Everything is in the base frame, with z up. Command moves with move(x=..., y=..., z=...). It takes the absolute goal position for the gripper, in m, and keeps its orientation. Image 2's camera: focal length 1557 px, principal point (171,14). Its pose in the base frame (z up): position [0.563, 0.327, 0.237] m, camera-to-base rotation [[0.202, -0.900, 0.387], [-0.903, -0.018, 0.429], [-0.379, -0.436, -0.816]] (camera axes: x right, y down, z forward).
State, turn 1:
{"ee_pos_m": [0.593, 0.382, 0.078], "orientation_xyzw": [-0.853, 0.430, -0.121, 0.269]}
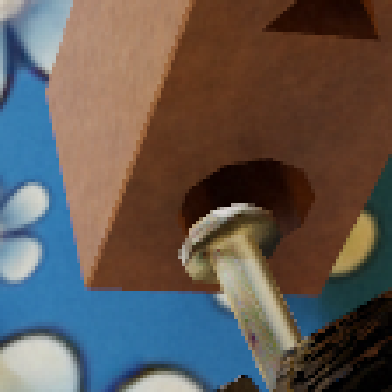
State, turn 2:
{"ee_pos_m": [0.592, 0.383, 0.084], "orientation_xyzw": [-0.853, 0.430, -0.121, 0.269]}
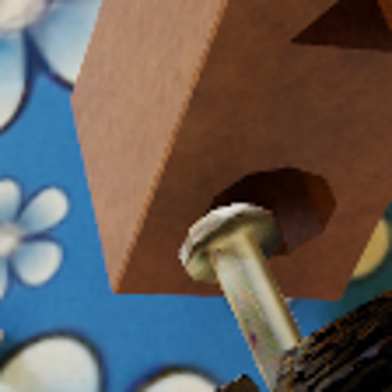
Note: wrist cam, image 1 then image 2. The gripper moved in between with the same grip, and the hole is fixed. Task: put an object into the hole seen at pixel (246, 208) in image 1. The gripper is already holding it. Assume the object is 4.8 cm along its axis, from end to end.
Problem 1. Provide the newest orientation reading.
[-0.853, 0.430, -0.121, 0.269]
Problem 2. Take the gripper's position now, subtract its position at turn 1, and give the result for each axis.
[-0.001, 0.001, 0.006]
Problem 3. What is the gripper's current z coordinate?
0.084
